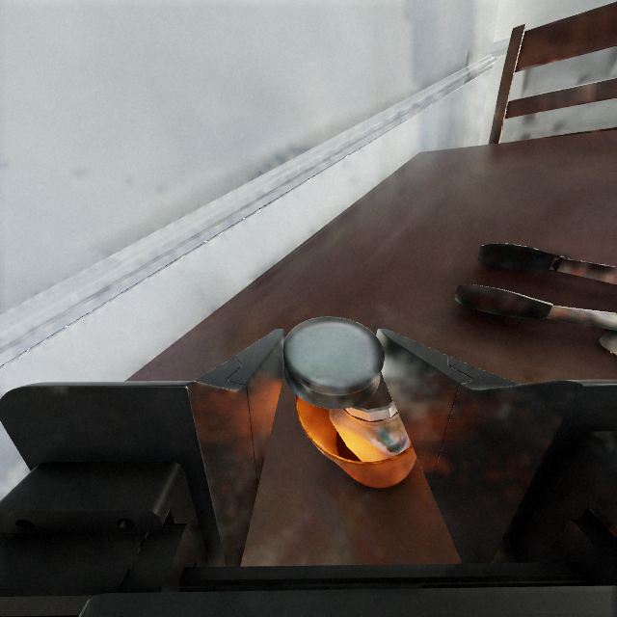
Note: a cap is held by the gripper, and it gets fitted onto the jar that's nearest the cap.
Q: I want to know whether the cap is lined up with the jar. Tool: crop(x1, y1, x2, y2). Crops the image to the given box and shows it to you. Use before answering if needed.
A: crop(240, 260, 440, 460)
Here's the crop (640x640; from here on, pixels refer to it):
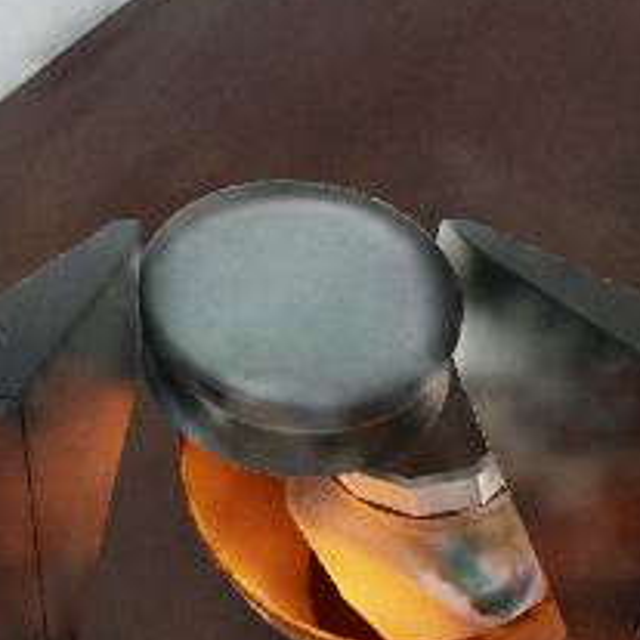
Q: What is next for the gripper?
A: Swing the cap's rear end 17.2° left and 6.0° closer to the camera, pivoting on its lower end. Move the cap 15.2 mm right and 1.9 mm farther from the camera. Then push it straight on.
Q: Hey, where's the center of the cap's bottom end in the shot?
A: (292, 341)
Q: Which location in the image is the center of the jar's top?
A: (410, 372)
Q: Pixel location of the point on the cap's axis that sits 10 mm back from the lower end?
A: (297, 288)
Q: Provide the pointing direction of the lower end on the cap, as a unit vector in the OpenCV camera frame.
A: [-0.01, 0.83, 0.56]
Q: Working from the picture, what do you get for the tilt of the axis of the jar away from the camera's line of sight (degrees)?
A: 31.5°
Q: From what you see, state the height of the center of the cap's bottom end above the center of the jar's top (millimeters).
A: 17.9 mm
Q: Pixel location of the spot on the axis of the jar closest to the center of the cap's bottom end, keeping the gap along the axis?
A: (396, 302)
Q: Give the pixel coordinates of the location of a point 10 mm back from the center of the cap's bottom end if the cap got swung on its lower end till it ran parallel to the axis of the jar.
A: (276, 298)
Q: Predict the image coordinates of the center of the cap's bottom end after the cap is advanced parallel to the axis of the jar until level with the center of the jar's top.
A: (316, 407)
